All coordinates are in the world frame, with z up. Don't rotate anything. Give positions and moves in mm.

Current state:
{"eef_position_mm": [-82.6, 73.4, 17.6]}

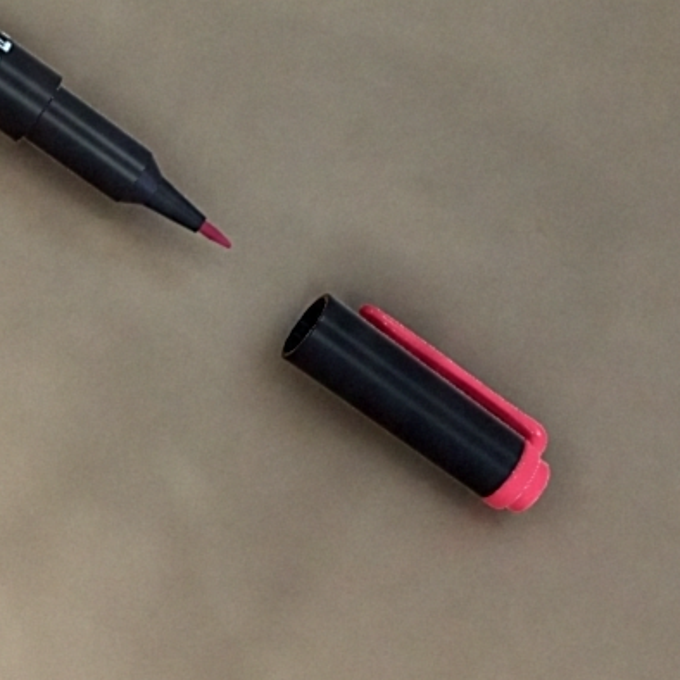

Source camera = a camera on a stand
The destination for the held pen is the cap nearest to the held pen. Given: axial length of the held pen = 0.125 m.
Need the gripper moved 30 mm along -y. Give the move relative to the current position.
[0.0, -30.0, 0.0]
